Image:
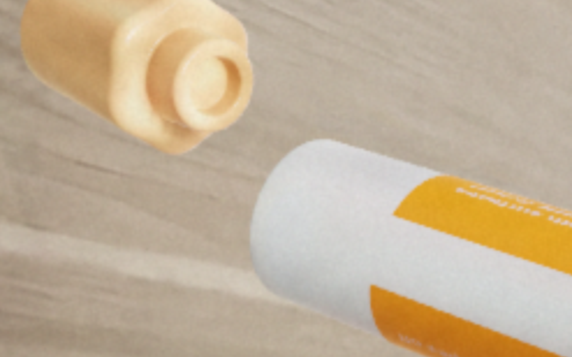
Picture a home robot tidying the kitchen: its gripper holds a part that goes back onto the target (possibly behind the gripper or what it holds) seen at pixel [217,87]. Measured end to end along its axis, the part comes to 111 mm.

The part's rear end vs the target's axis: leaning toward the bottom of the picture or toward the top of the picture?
up
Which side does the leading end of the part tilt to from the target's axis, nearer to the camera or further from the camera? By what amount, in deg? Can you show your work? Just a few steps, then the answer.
If it were straight, the part would be seen about 46° from end-on
It's seen about 49° from end-on
Its rear end leans 49 - 46 = 3° further from the camera, so its leading end points nearer to the camera
Answer: nearer, 3°
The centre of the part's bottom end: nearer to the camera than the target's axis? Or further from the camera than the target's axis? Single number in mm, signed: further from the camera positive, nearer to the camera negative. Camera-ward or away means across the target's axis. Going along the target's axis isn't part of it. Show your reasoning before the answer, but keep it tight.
Leading end at (308, 219), target at (217, 87)
Gap along the axis ≈ 17.1 mm
Pushed straight on, it lands at (211, 173)
Its miss has a component of 29.5 px further from the camera
Scale that way ≈ 6.99 px/mm
Offset = 29.5 / 6.99 = 4.2 mm
Answer: 4.2
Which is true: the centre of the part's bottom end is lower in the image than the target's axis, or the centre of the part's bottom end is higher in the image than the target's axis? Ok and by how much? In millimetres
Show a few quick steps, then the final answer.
Leading end at (308, 219), target at (217, 87)
Gap along the axis ≈ 17.1 mm
Pushed straight on, it lands at (211, 173)
Its miss has a component of 80.8 px toward the bottom of the picture
Scale that way ≈ 8.82 px/mm
Offset = 80.8 / 8.82 = 9.2 mm
Answer: lower, 9.2 mm
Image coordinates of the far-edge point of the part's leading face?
(356, 238)
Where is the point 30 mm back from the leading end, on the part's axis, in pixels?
(542, 302)
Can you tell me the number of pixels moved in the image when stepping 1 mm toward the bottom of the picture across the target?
8.9
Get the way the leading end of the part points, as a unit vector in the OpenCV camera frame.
[-0.81, -0.27, 0.52]
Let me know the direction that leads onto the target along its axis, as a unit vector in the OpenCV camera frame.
[-0.75, -0.33, 0.58]
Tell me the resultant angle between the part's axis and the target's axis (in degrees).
6°
